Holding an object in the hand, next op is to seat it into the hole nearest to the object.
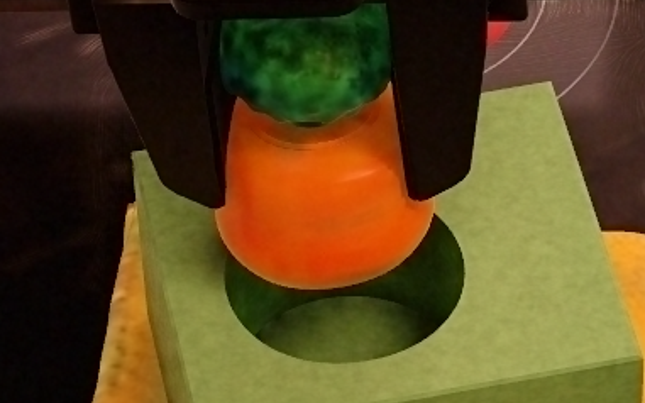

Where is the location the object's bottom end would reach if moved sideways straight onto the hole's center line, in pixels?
(343, 259)

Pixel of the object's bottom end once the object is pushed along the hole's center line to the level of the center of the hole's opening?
(328, 244)

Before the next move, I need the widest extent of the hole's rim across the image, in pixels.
241 px

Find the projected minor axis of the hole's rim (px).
178 px

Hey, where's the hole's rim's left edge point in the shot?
(223, 278)

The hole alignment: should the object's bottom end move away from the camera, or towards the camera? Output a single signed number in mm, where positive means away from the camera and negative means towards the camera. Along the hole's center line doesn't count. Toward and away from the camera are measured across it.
-6.6

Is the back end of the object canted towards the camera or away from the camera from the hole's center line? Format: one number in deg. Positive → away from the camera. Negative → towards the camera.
10

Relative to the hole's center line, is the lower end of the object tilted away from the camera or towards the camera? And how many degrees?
Towards, 10°

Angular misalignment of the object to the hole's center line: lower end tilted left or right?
Right

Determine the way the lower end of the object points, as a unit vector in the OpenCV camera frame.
[0.10, 0.79, 0.60]

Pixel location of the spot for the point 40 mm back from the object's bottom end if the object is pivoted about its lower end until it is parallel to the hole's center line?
(319, 64)

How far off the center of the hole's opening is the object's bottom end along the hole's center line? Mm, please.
3.2 mm

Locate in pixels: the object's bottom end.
(328, 231)

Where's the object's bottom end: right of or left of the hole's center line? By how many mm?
Left, 2.3 mm

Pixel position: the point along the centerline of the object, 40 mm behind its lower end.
(304, 36)

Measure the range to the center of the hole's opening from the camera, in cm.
68.4 cm

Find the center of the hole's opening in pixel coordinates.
(344, 272)
